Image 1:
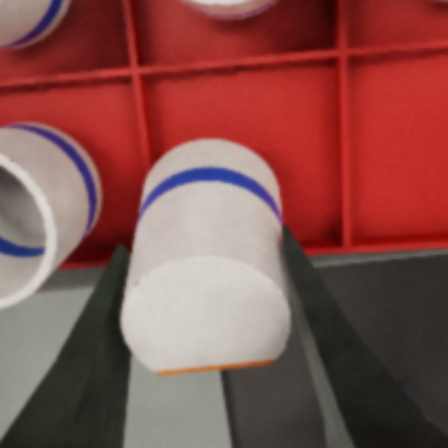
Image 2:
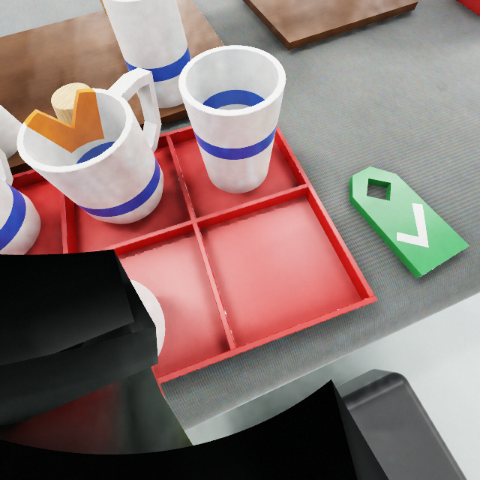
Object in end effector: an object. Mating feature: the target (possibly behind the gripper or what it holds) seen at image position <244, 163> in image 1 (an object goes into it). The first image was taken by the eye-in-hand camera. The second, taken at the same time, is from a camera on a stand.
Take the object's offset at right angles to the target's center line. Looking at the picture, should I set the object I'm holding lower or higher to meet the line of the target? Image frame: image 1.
higher
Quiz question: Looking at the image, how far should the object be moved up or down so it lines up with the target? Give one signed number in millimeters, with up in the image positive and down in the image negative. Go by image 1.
+13 mm
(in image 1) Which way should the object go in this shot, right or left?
It should go right.
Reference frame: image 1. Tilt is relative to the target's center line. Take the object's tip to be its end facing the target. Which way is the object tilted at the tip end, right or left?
Left
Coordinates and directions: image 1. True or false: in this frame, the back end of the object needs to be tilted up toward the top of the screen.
True
